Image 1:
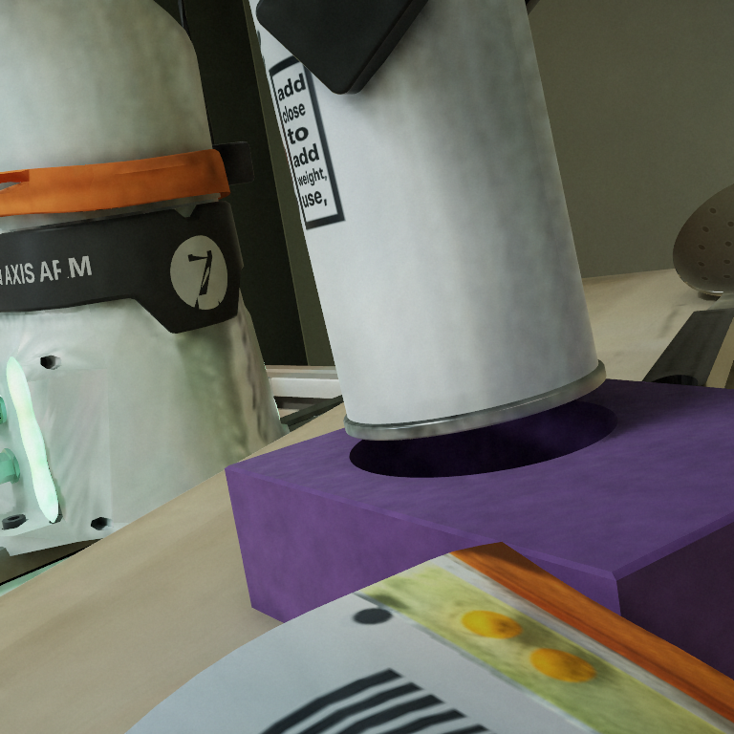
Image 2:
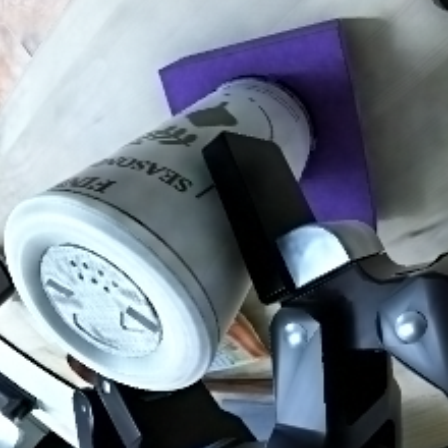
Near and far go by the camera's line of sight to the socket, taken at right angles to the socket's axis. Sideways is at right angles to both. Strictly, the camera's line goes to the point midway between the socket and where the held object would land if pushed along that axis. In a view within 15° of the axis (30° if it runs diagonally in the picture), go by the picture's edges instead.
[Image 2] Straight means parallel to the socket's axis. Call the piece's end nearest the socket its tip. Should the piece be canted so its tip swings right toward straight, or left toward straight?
Left
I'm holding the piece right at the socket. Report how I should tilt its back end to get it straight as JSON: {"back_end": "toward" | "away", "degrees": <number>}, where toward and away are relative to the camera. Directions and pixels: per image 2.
{"back_end": "away", "degrees": 2}
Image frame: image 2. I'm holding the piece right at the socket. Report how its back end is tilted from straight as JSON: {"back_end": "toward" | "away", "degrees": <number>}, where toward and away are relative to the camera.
{"back_end": "toward", "degrees": 2}
